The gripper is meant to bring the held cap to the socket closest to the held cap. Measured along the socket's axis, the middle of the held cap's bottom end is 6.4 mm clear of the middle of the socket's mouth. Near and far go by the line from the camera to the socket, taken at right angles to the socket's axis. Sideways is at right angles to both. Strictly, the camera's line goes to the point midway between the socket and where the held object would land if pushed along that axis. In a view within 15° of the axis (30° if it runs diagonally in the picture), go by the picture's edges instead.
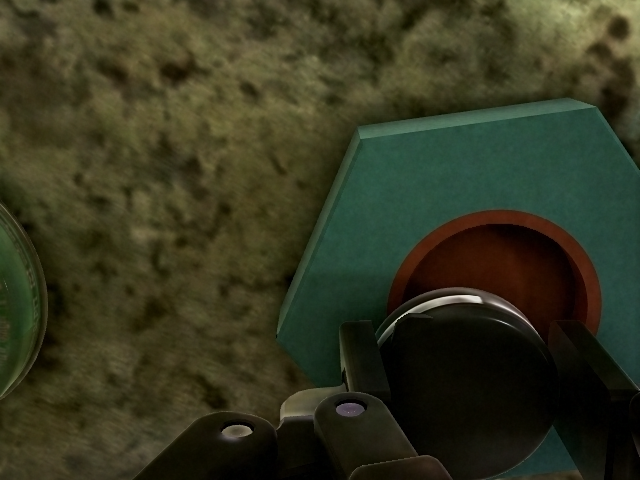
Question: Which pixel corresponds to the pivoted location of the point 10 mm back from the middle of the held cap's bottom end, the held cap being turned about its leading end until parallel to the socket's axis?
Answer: (461, 392)
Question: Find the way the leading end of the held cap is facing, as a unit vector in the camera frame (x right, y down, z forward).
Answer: [0.01, -0.26, 0.97]
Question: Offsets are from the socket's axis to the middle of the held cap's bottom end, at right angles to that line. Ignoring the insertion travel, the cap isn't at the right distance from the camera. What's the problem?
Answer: It's too far from the camera.
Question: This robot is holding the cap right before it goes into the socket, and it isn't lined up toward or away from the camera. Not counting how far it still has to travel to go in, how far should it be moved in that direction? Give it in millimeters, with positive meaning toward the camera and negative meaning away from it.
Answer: +6.0 mm
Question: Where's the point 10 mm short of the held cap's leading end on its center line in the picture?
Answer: (461, 391)
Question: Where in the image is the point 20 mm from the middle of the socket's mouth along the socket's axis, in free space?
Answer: (514, 350)
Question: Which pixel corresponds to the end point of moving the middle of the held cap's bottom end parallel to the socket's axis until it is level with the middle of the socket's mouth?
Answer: (449, 358)
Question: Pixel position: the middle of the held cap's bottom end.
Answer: (453, 371)
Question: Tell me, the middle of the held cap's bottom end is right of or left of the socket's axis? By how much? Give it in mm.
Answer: 13.5 mm left
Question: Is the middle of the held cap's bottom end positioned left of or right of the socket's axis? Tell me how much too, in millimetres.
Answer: 13.5 mm left
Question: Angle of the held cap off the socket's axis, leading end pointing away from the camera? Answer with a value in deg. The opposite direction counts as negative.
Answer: 1
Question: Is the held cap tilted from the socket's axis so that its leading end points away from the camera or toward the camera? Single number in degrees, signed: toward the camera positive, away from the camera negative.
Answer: -1
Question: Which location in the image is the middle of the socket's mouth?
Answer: (493, 313)
